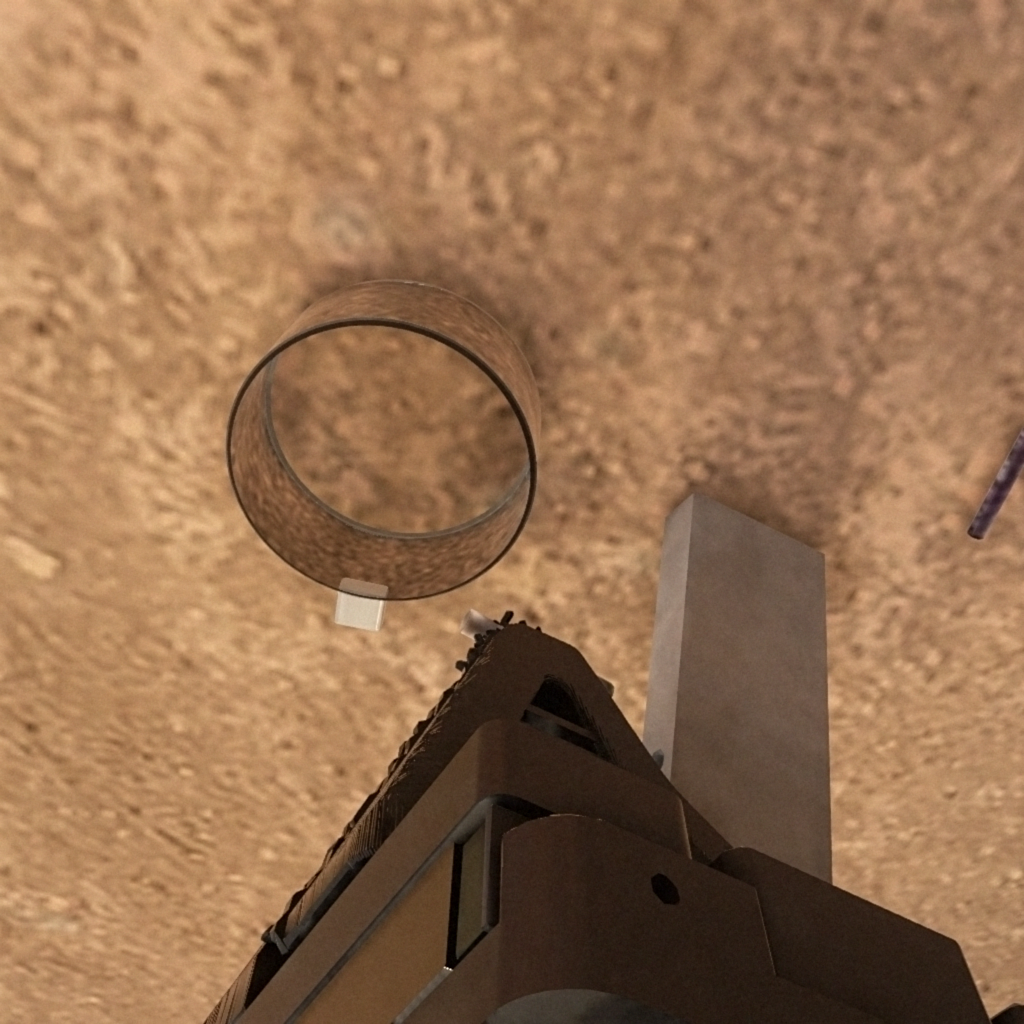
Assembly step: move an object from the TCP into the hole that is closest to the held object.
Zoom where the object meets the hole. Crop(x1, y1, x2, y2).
crop(530, 640, 730, 840)
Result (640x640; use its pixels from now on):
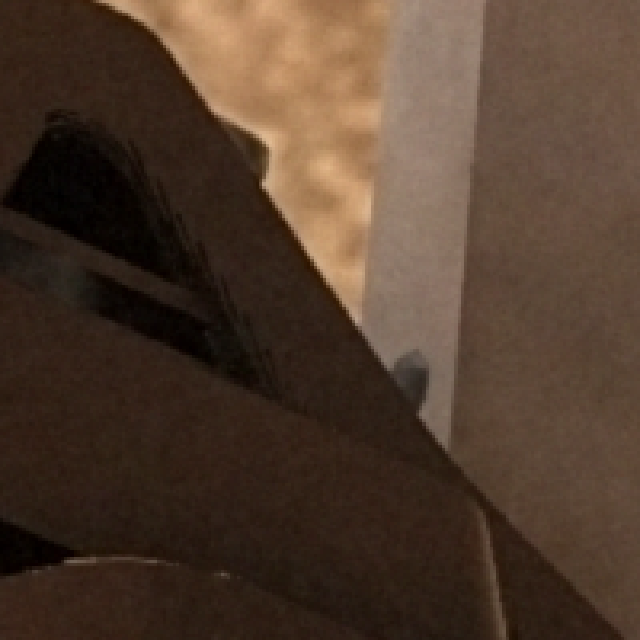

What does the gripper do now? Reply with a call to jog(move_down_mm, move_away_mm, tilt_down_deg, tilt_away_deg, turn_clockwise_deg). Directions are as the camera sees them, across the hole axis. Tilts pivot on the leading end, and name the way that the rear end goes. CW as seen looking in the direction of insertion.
jog(8.0, 2.3, 5, -1, 0)
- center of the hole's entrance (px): [403, 394]
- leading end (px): [251, 177]
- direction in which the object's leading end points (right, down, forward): [0.85, 0.48, 0.23]
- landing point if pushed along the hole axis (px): [469, 267]
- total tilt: 5°
